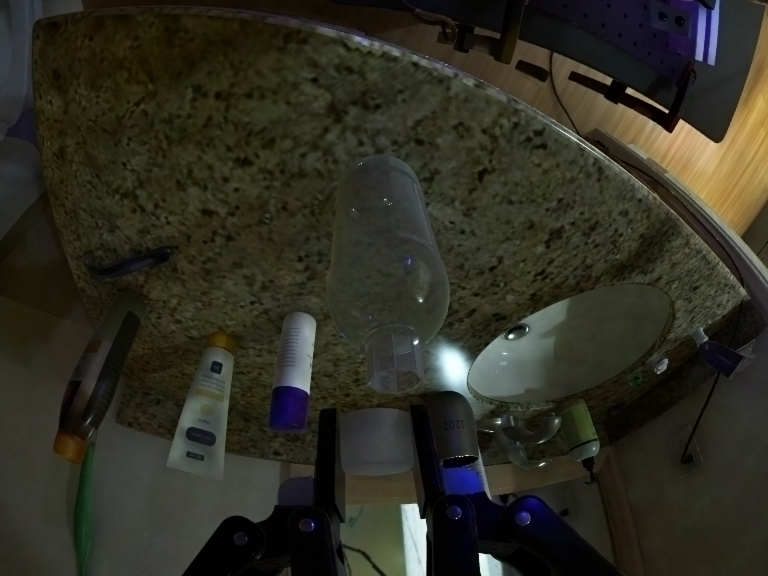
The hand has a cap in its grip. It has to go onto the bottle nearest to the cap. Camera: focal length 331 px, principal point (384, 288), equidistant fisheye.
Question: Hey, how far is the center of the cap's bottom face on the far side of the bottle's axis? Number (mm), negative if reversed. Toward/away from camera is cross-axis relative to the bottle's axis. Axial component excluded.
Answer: 1.9
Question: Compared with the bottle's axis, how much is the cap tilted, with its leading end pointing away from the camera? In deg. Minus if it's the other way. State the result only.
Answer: -2
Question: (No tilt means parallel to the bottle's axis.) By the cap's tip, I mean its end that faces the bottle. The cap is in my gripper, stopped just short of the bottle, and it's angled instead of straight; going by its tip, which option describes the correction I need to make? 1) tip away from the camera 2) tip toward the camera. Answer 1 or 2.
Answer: 1
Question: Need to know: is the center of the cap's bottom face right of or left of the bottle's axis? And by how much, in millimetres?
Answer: 9.3 mm left
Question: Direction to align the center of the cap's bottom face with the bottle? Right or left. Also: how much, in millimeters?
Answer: 9.3 mm right
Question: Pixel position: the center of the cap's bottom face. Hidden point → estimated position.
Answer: (375, 421)
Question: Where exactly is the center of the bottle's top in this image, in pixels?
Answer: (396, 381)
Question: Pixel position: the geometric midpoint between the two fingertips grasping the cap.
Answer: (374, 420)
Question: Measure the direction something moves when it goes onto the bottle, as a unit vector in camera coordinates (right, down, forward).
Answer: [-0.06, -0.71, 0.70]
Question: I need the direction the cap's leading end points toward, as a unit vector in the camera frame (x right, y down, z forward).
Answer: [-0.06, -0.73, 0.68]
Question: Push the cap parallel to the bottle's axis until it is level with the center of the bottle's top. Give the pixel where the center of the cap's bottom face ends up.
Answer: (373, 385)
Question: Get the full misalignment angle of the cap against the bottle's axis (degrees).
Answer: 2
